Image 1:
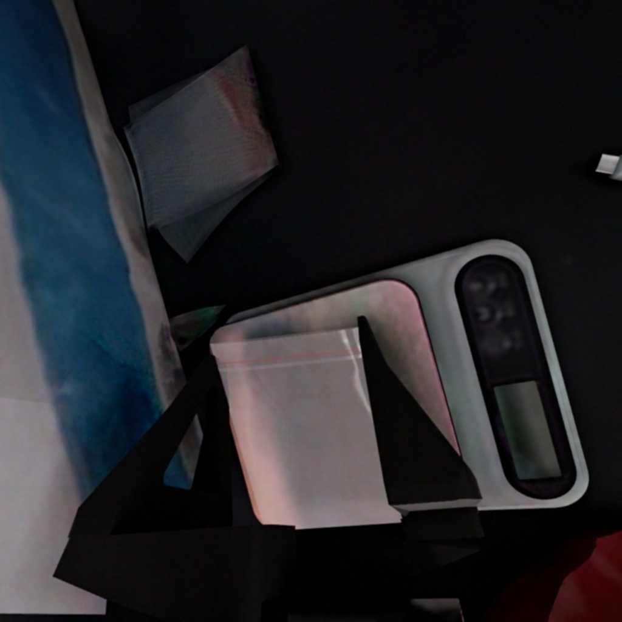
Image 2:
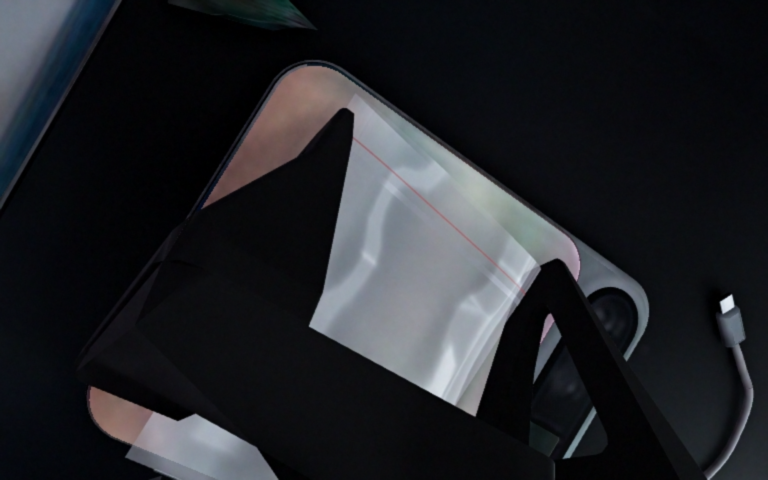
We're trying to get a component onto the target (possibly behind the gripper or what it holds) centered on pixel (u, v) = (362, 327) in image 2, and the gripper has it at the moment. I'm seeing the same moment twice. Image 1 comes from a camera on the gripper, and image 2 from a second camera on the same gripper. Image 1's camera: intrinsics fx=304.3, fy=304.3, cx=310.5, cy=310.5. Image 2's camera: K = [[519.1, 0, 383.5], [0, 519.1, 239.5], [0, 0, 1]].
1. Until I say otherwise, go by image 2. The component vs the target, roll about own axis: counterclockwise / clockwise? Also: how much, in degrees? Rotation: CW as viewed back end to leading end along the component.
1° clockwise
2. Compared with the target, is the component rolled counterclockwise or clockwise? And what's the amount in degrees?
1° clockwise
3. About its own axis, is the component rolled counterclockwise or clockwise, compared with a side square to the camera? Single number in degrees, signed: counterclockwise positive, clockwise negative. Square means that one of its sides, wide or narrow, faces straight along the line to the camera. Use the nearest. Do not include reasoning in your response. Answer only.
25
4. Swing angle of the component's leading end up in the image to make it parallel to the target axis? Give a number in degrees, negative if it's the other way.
-4
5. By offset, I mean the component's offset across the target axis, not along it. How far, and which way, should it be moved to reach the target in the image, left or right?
5.3 mm right
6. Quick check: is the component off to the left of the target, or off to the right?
It's off to the left.
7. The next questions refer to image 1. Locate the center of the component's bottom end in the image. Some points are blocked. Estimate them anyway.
(310, 438)
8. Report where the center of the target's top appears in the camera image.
(325, 417)
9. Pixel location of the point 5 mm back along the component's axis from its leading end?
(308, 443)
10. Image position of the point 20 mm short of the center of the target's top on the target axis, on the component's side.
(314, 435)
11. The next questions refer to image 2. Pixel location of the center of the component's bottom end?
(356, 345)
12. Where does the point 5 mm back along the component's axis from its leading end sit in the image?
(361, 352)
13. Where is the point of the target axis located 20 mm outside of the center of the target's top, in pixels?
(378, 347)
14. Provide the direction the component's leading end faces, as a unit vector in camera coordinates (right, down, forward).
[-0.30, -0.20, 0.93]
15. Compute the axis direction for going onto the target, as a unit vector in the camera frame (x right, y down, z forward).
[-0.27, -0.13, 0.96]
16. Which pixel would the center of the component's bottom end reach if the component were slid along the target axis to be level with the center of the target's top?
(346, 329)
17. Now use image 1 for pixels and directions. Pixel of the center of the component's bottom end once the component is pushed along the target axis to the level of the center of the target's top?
(319, 424)
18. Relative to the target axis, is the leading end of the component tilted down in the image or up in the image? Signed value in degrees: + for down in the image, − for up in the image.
-1
